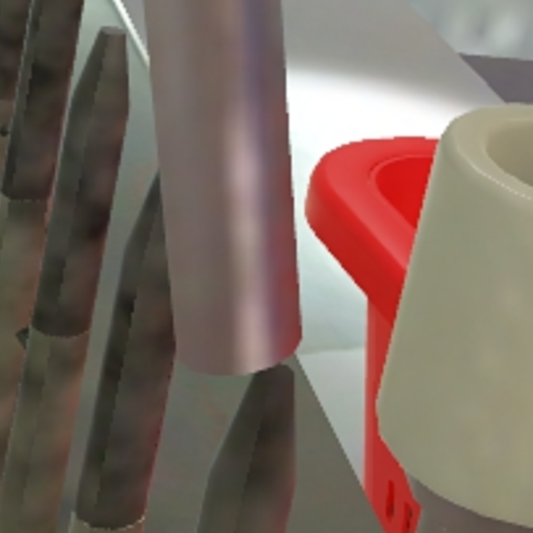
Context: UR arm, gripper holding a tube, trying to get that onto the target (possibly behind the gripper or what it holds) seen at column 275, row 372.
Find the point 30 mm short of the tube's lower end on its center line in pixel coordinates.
(217, 64)

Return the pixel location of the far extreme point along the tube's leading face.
(246, 310)

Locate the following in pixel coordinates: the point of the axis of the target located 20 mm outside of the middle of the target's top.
(314, 193)

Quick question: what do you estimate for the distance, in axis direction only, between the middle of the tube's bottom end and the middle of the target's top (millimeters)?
2.8 mm

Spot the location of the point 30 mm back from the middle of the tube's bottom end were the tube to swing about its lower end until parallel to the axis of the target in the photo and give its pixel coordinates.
(297, 64)

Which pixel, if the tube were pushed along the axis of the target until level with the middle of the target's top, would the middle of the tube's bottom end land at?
(234, 366)

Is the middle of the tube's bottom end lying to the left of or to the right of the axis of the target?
left

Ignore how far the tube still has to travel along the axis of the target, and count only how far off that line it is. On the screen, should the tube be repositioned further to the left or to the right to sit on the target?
It should be repositioned further to the right.

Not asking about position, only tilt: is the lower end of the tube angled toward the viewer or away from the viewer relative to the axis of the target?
away

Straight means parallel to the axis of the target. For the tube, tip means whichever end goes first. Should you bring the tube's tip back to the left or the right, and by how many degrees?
The left, 14°

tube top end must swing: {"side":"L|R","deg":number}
{"side":"R","deg":14}

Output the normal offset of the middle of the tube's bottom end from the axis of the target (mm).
4.0 mm
